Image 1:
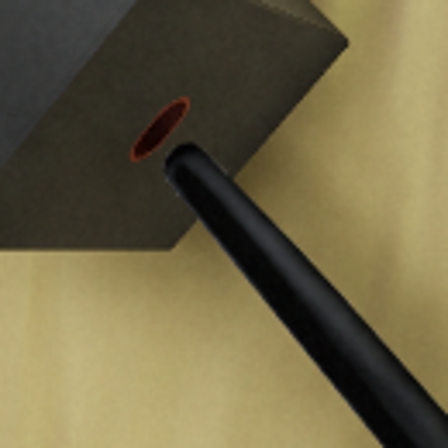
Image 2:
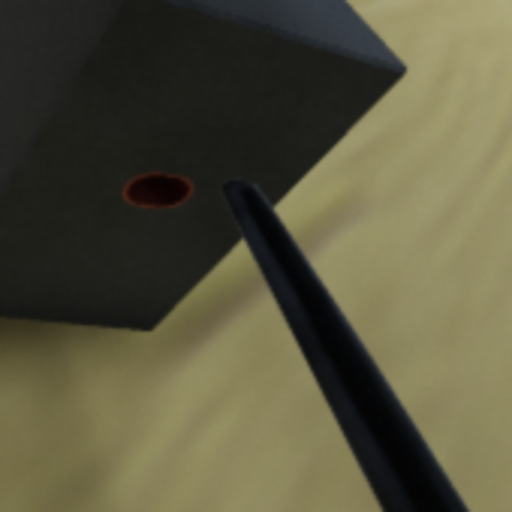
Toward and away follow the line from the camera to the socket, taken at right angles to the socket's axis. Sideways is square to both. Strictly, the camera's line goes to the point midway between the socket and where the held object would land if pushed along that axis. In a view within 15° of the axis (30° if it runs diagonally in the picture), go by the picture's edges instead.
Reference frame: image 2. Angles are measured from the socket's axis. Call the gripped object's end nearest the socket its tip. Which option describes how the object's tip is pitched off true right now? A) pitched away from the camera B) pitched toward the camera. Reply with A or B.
A
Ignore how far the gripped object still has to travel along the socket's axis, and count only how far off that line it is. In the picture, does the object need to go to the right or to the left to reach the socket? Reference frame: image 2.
It needs to go to the left.
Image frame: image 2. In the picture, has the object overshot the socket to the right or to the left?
It has overshot to the right.
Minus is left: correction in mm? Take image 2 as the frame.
-7.1 mm
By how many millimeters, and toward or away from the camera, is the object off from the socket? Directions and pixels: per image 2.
3.4 mm toward the camera.
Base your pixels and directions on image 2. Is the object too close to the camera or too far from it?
Too close
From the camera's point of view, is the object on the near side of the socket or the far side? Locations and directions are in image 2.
The near side.
